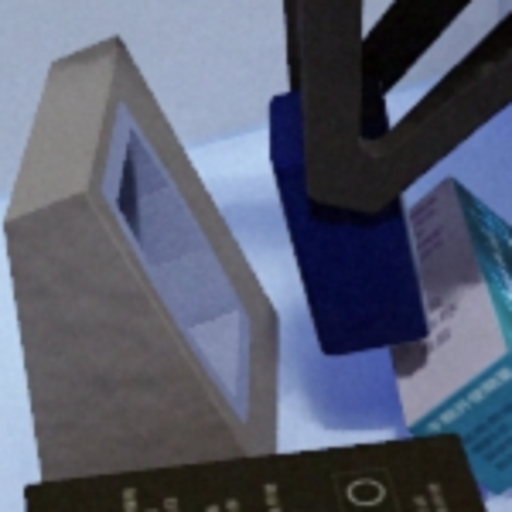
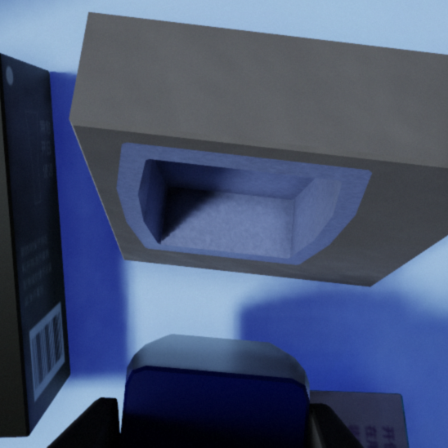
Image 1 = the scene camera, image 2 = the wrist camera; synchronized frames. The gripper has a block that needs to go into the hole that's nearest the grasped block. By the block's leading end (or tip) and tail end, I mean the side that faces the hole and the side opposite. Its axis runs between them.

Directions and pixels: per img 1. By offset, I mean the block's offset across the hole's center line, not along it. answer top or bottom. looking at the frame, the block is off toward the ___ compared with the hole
bottom

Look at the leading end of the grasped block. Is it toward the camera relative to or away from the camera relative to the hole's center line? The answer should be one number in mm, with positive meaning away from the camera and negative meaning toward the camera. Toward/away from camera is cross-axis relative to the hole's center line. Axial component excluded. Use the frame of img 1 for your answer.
1.3

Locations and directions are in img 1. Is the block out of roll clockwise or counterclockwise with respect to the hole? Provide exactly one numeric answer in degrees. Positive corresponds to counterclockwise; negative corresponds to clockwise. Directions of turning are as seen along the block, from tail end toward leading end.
2

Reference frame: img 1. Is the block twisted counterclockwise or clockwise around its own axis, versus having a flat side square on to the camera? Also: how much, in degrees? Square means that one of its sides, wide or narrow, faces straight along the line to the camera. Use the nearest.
counterclockwise, 35 degrees

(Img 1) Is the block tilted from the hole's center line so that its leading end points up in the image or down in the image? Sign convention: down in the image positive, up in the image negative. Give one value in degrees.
-10

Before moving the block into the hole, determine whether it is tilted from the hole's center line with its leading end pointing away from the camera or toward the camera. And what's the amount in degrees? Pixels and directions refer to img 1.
toward, 7 degrees

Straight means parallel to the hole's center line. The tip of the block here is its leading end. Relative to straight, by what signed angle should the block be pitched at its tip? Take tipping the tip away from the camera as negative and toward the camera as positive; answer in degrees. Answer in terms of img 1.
-7°
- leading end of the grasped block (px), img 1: (294, 229)
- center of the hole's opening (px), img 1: (183, 262)
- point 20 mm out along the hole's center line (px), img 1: (269, 230)
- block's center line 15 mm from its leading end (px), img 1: (365, 215)
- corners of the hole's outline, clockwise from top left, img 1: (131, 121), (239, 306), (235, 406), (115, 210)
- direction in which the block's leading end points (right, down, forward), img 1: [-0.97, 0.19, 0.11]
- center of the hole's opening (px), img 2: (232, 218)
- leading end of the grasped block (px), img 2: (219, 351)
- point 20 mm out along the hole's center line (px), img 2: (221, 323)
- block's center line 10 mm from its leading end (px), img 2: (215, 407)
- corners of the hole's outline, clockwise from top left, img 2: (130, 156), (358, 182), (299, 259), (148, 243)
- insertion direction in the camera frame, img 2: [0.10, -0.95, 0.29]
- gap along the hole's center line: 24.8 mm
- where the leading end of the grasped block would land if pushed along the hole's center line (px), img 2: (232, 221)
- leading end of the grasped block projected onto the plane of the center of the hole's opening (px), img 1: (187, 269)
